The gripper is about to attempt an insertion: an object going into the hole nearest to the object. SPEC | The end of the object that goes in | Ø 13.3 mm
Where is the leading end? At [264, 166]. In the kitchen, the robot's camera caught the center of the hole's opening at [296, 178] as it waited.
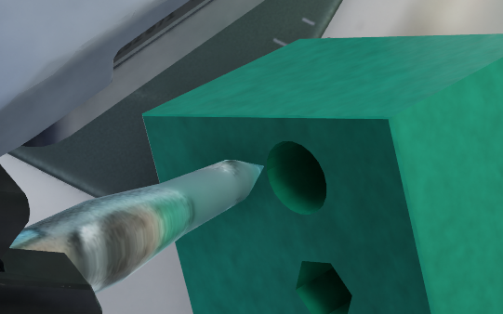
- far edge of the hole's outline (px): [273, 190]
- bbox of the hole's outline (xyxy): [266, 141, 326, 214]
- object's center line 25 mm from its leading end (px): [176, 207]
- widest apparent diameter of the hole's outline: 79 px
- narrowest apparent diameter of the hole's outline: 53 px
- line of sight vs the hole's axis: 48 deg
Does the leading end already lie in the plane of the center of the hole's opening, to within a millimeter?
no
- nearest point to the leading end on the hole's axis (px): [268, 193]
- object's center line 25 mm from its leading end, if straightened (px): [170, 215]
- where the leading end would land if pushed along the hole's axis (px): [292, 151]
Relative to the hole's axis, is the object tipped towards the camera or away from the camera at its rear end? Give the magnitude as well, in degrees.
5 deg towards
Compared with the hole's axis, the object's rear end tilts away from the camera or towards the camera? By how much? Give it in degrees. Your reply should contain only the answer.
5 deg towards
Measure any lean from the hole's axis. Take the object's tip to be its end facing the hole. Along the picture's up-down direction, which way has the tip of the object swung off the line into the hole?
Downward
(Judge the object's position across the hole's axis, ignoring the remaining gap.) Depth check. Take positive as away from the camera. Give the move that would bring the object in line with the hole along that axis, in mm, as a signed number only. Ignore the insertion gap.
+2.5
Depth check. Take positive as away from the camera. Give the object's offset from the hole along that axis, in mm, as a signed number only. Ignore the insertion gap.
-2.5
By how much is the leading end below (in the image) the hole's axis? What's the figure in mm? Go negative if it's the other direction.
-4.8
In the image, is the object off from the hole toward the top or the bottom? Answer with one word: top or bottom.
top
